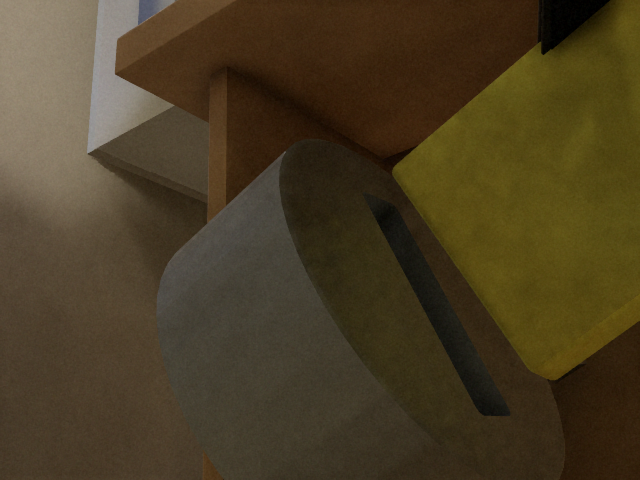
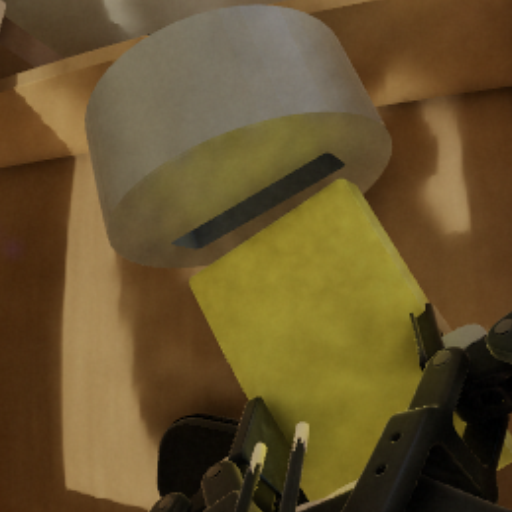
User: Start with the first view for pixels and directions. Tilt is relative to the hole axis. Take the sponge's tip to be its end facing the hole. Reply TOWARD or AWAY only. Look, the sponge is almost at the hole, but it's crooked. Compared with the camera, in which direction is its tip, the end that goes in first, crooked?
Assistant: TOWARD
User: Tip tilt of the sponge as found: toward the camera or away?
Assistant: As found, the tip is tilted 9° toward the camera.
